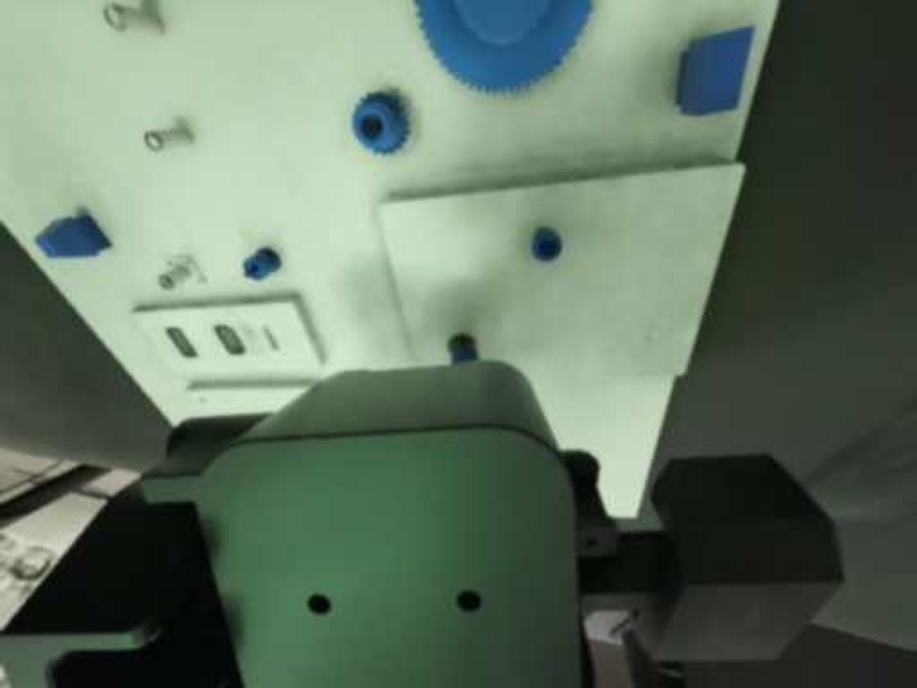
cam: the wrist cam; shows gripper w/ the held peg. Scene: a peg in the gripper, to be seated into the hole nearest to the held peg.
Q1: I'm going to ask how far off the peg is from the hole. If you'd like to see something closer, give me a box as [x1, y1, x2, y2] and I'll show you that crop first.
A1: [350, 270, 530, 450]
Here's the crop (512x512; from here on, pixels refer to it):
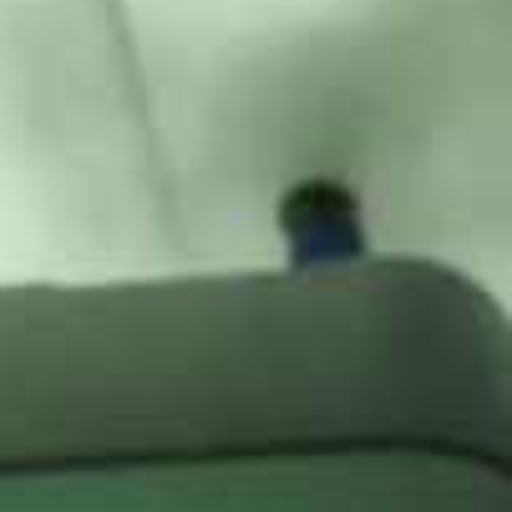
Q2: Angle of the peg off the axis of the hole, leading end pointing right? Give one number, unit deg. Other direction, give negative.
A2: -7
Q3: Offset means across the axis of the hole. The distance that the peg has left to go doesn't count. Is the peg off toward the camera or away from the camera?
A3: away from the camera
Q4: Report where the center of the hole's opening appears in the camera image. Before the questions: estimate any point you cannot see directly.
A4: (321, 217)
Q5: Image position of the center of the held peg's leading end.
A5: (327, 244)
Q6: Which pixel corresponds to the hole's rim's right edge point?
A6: (363, 225)
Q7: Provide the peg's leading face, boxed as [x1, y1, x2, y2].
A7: [287, 214, 367, 274]
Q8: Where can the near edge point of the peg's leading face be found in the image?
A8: (333, 214)
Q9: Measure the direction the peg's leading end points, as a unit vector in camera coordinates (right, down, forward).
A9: [0.02, -0.64, 0.77]
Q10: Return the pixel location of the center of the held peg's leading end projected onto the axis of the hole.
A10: (319, 227)
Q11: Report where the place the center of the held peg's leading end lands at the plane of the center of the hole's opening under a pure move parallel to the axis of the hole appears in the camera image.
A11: (329, 234)
